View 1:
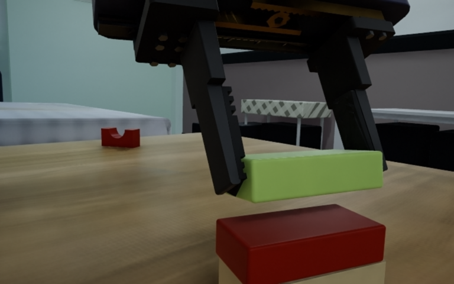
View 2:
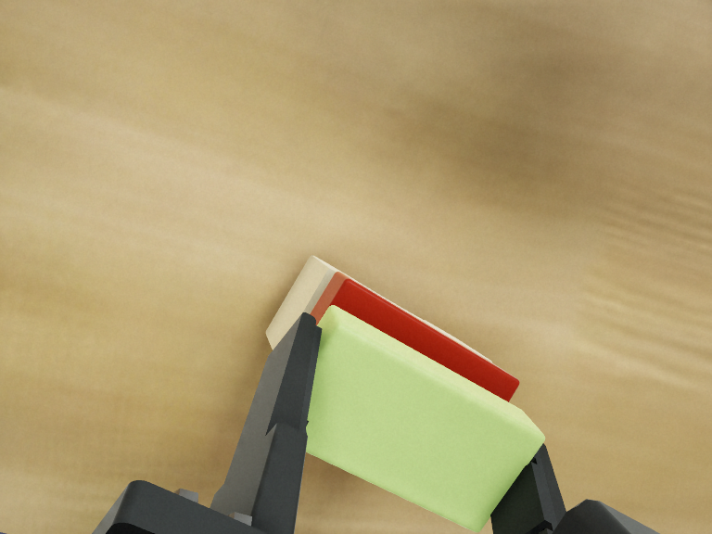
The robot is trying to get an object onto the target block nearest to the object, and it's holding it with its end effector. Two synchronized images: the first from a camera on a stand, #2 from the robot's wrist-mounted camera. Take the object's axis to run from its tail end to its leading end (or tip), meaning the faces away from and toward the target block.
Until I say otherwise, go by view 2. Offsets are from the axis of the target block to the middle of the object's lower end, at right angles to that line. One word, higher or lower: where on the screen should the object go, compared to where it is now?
higher
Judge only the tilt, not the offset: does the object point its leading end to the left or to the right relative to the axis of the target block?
Right
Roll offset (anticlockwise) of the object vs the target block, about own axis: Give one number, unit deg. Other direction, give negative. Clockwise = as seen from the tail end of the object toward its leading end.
1
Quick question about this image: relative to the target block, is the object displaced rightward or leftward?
It's displaced leftward.
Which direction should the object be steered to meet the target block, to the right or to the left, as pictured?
It should be steered to the right.
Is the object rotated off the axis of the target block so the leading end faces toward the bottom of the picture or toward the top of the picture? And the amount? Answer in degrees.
Up, 6°
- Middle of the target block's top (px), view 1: (300,221)
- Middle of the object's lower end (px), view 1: (300,190)
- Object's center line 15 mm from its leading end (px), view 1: (299,153)
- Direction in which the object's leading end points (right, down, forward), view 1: [0.03, 1.00, 0.02]
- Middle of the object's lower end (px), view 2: (399,407)
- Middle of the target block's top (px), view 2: (410,380)
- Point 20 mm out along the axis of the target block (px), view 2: (437,406)
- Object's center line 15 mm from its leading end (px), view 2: (414,437)
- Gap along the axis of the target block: 1.07 cm
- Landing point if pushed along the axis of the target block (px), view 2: (387,393)
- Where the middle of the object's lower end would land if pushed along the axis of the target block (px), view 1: (299,215)
